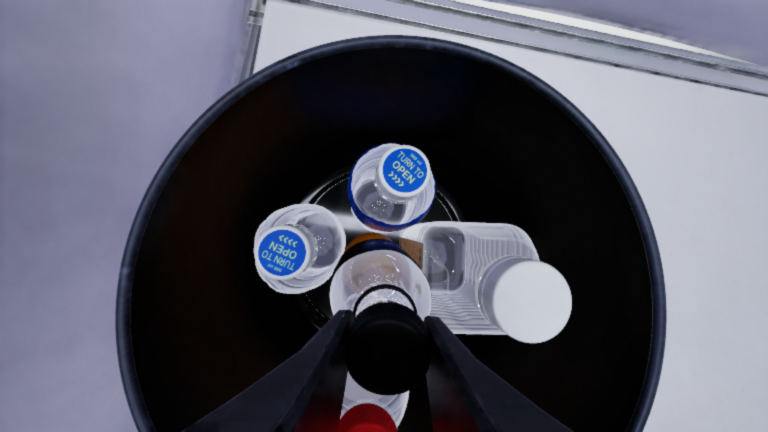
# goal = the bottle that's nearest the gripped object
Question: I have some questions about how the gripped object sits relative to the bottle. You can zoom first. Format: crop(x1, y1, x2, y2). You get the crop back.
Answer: crop(330, 280, 480, 430)
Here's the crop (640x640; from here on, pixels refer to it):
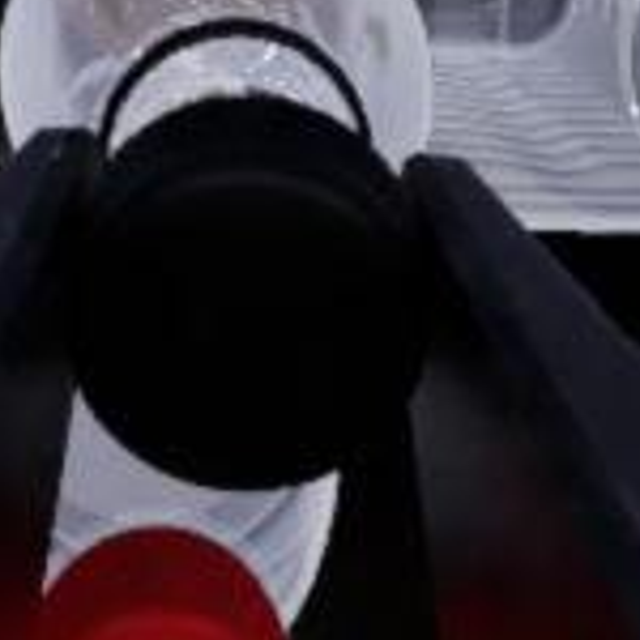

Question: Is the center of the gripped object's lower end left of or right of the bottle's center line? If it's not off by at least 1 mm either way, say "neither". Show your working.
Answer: Leading end at [246, 252], bottle at [241, 195]
Gap along the axis ≈ 15.7 mm
Pushed straight on, it lands at [235, 195]
Its miss has a component of 5.1 px left
Scale that way ≈ 9.94 px/mm
Offset = 5.1 / 9.94 = 0.5 mm
Answer: neither

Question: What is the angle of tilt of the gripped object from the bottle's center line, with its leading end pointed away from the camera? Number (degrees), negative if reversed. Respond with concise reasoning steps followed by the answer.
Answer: Leading end at [246, 252]
10 mm back along its center line: [246, 324]
If it were straight, that would be at [255, 298]
The difference has a component of 24.1 px farther from the camera
At about 12.59 px/mm, that's 24.1 / 12.59 = 1.9 mm
Its back end leans asin(1.9 / 10) = 11° that way, so its leading end points closer to the camera
Answer: -11

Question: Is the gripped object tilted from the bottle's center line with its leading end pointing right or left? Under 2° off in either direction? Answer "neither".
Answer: Right

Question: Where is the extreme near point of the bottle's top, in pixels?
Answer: [217, 73]

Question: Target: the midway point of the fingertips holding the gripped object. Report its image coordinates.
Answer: [249, 125]

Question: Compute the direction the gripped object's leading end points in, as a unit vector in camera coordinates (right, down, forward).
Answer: [0.02, -0.17, 0.99]

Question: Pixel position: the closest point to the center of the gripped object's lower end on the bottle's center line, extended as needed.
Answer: [252, 253]
